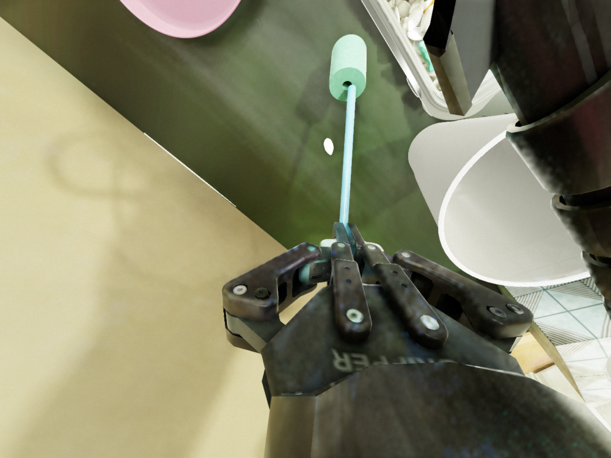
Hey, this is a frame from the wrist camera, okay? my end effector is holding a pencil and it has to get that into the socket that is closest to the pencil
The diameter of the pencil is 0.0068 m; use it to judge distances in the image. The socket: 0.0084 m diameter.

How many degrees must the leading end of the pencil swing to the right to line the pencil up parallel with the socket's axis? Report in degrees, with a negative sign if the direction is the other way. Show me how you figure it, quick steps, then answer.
Leading end at [352, 87]
50 mm back along its center line: [348, 142]
If it were straight, that would be at [349, 134]
The difference has a component of 0.6 px to the left
At about 1.26 px/mm, that's 0.6 / 1.26 = 0.5 mm
Its back end leans asin(0.5 / 50) = 1° that way, so its leading end points to the right
=> -1

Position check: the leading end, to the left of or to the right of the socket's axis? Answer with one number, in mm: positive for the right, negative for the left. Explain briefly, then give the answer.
Leading end at [352, 87], socket at [347, 85]
Gap along the axis ≈ 2.1 mm
Pushed straight in, it lands at [352, 85]
Its miss has a component of 5.0 px to the right
Scale that way ≈ 1.19 px/mm
Offset = 5.0 / 1.19 = 4.2 mm
=> +4.2

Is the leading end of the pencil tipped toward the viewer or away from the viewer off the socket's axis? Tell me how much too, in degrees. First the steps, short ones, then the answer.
If it were straight, the pencil would be seen about 38° from end-on
It's seen about 50° from end-on
Its back end leans 50 - 38 = 12° away from the viewer, so its leading end points toward the viewer
=> toward, 12°
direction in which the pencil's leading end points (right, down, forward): [0.08, -0.99, 0.10]
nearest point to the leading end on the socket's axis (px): [346, 87]
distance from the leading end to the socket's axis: 4.2 mm
